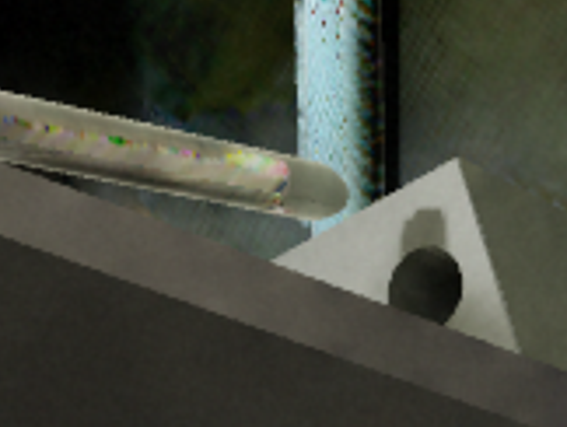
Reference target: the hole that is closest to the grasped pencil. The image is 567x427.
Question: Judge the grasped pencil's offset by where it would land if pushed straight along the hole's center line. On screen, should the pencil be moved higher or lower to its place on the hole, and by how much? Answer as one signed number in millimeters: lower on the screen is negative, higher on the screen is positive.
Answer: -5.3 mm
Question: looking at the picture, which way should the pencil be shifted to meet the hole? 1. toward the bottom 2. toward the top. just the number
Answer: 1
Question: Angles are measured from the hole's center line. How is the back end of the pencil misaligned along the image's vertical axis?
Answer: Tilted down
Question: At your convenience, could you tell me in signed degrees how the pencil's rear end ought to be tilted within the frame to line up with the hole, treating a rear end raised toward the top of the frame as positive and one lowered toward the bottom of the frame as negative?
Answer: +8°
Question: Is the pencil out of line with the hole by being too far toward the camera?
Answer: No
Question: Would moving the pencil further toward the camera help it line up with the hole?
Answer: Yes
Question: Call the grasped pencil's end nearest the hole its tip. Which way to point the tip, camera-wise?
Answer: Toward the camera.
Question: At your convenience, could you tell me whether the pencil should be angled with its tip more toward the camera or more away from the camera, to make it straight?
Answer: Toward
